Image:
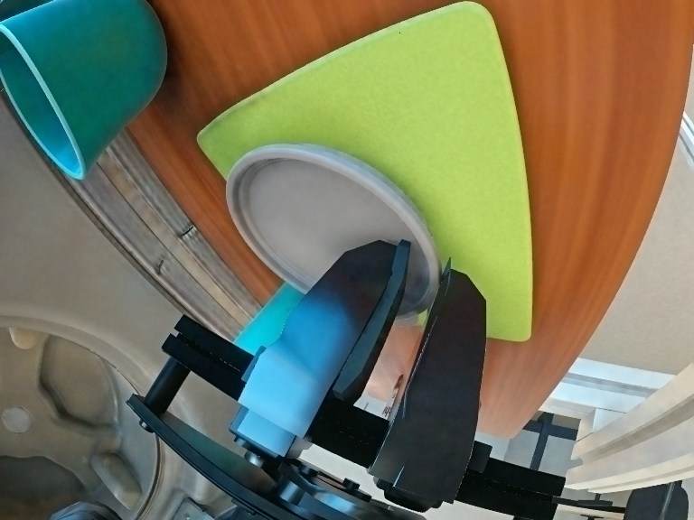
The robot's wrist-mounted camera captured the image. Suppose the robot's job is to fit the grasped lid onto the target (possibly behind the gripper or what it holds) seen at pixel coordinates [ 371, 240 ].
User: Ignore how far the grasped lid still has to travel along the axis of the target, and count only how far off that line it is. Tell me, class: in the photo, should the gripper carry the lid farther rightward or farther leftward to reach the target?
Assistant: It should carry it farther rightward.
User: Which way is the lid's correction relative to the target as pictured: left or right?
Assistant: Right
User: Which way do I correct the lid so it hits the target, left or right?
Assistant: right
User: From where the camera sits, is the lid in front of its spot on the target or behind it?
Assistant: in front
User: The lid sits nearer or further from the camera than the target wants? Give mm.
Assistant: Nearer, 5.7 mm.
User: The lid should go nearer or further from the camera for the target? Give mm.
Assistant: Further, 5.7 mm.
